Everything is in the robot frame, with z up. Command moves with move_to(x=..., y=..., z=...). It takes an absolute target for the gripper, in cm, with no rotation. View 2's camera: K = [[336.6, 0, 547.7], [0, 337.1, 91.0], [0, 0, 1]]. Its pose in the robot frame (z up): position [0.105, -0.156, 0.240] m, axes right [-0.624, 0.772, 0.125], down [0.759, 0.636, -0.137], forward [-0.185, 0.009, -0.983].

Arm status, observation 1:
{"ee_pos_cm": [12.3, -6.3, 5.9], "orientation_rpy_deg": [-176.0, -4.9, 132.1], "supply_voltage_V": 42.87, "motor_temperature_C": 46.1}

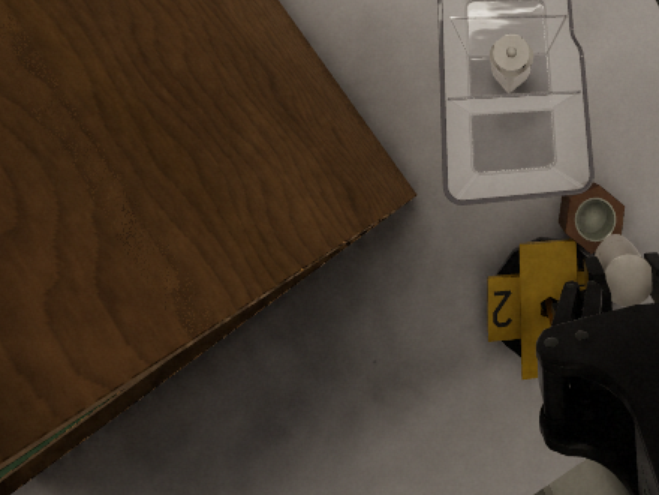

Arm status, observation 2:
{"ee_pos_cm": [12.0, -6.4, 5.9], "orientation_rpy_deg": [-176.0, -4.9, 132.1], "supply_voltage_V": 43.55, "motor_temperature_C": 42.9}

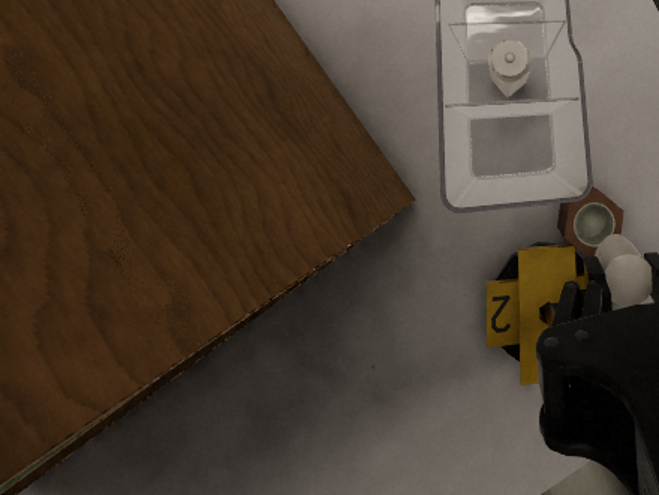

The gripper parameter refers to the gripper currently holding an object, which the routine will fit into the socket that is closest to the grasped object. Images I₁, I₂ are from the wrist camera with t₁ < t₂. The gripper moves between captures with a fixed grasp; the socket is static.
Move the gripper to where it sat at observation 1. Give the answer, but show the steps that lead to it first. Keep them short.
Now at [12.0, -6.4, 5.9]
Move by [0.3, 0.1, 0.0]
x: 12.0 + 0.3 = 12.3
y: -6.4 + 0.1 = -6.3
z: 5.9 + 0.0 = 5.9
=> move_to(x=12.3, y=-6.3, z=5.9)
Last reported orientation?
[-176.0, -4.9, 132.1]
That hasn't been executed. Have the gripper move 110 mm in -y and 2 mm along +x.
move_to(x=12.2, y=-17.4, z=5.9)
